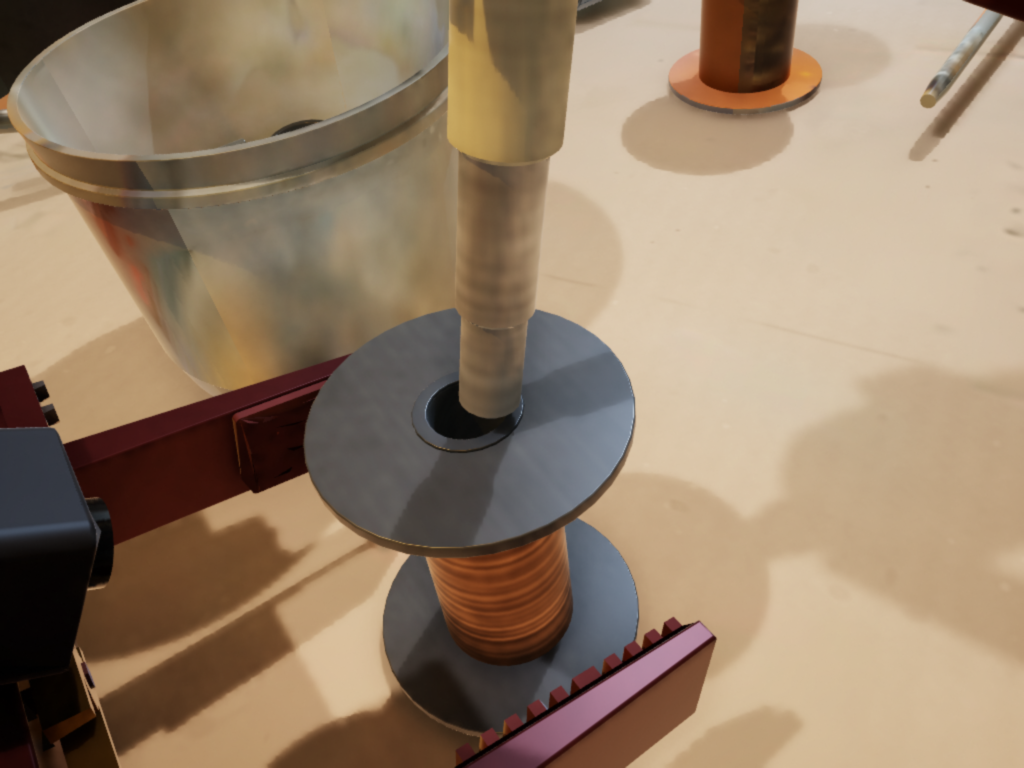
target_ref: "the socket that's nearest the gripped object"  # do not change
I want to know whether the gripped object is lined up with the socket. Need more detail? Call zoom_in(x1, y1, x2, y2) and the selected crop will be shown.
zoom_in(380, 190, 650, 460)
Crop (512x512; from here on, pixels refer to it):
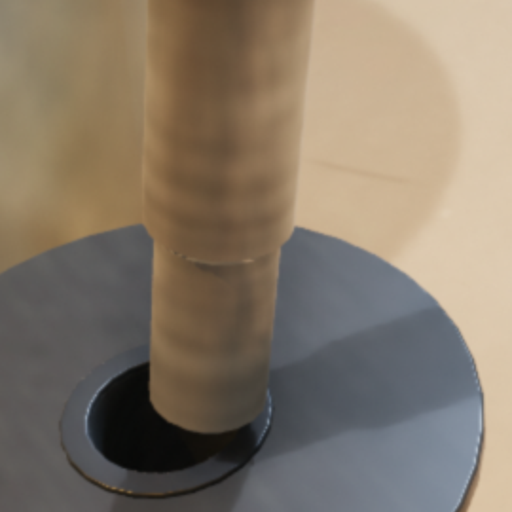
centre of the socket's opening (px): (165, 413)
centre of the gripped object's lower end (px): (207, 402)
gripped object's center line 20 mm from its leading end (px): (219, 206)
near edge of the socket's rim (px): (176, 470)
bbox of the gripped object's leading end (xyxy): [149, 365, 265, 441]
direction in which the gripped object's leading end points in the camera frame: [-0.06, 0.77, 0.63]
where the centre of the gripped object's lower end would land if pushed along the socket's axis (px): (212, 427)
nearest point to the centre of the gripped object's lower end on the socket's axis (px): (160, 388)

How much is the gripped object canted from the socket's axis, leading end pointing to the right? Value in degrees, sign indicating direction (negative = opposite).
-11

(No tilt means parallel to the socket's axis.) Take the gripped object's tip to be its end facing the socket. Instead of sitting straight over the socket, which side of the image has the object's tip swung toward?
Left

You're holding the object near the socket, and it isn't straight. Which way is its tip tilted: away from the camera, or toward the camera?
toward

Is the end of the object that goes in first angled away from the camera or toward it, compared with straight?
toward

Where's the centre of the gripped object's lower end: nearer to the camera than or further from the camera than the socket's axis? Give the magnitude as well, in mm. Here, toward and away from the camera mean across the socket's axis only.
2.8 mm nearer

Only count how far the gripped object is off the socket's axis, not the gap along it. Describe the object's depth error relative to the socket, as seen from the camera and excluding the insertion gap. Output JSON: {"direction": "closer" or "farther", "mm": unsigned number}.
{"direction": "closer", "mm": 2.8}
